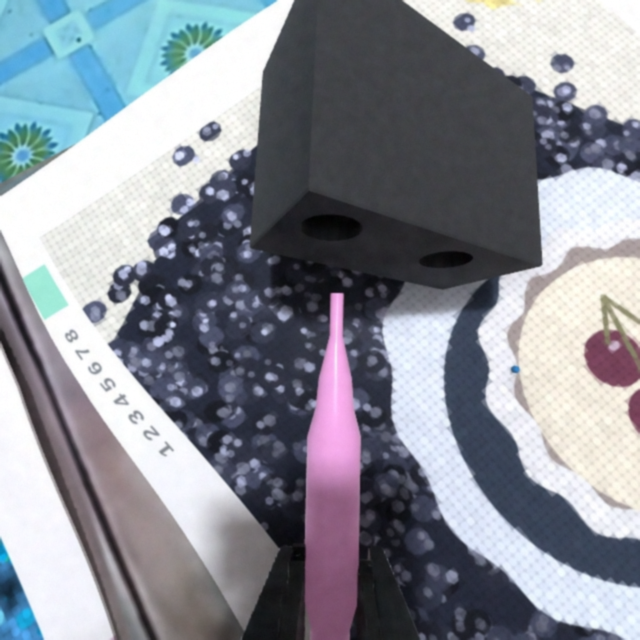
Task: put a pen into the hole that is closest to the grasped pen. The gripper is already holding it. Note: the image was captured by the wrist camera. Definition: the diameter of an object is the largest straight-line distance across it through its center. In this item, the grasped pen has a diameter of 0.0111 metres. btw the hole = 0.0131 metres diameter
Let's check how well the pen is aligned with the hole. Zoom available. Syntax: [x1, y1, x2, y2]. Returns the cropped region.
[160, 150, 480, 470]
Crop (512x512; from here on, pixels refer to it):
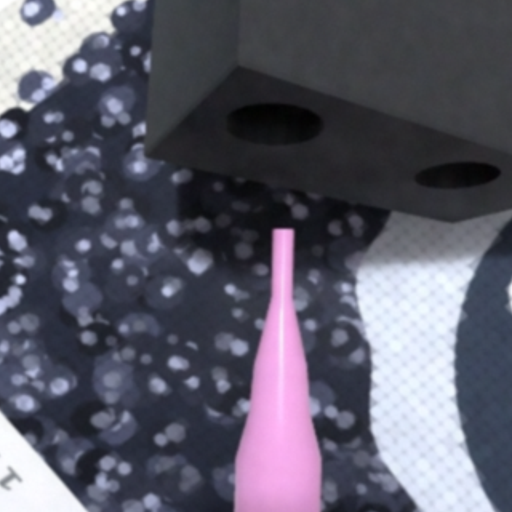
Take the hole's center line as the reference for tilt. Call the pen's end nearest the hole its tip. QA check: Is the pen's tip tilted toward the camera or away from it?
The tip is tilted 6° toward the camera.
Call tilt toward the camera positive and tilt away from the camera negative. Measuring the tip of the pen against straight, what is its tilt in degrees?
+6°
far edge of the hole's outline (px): (273, 145)
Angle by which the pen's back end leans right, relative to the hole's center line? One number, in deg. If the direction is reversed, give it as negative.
1
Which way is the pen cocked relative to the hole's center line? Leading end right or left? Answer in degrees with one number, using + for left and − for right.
1
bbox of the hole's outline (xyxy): [223, 103, 323, 145]
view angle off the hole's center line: 66 degrees
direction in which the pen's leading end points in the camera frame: [0.02, -1.00, 0.05]
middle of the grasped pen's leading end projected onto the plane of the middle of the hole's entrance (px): (286, 135)
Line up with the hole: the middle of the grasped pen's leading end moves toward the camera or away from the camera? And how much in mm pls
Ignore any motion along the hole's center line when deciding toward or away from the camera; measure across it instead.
3.1 mm toward
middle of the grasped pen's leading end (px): (283, 230)
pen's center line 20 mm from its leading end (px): (280, 381)
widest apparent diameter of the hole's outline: 100 px
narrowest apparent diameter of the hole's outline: 42 px
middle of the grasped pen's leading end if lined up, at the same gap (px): (270, 224)
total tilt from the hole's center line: 6 degrees
